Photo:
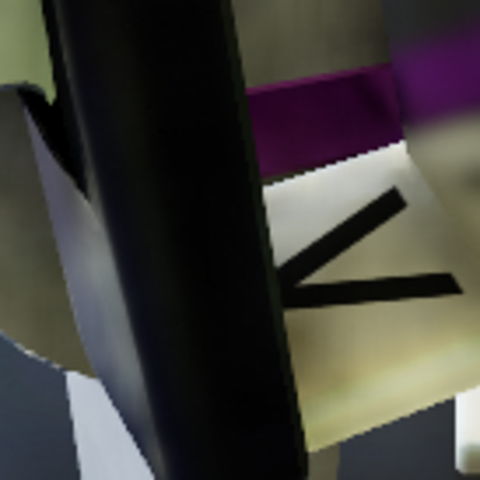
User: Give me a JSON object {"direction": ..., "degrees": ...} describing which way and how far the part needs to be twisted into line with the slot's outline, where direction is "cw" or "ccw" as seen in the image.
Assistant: {"direction": "cw", "degrees": 9}

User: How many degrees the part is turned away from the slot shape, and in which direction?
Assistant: 9° counterclockwise

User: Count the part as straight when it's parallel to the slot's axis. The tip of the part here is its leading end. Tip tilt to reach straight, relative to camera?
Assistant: 7° away from the camera.

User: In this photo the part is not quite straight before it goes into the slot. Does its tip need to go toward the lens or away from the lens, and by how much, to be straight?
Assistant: Away from the lens, 7°

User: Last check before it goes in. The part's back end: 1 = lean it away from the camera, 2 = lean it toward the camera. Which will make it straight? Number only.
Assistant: 2

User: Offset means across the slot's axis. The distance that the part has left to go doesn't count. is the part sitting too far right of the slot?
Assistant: no

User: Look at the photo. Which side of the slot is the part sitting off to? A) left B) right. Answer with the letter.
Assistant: A

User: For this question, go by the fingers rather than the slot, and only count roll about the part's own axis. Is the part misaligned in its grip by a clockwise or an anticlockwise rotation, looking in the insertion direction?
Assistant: Anticlockwise

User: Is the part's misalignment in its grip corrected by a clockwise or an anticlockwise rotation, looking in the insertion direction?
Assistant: Clockwise

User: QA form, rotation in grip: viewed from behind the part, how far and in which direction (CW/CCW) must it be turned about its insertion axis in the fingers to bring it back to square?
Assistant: 3° CW
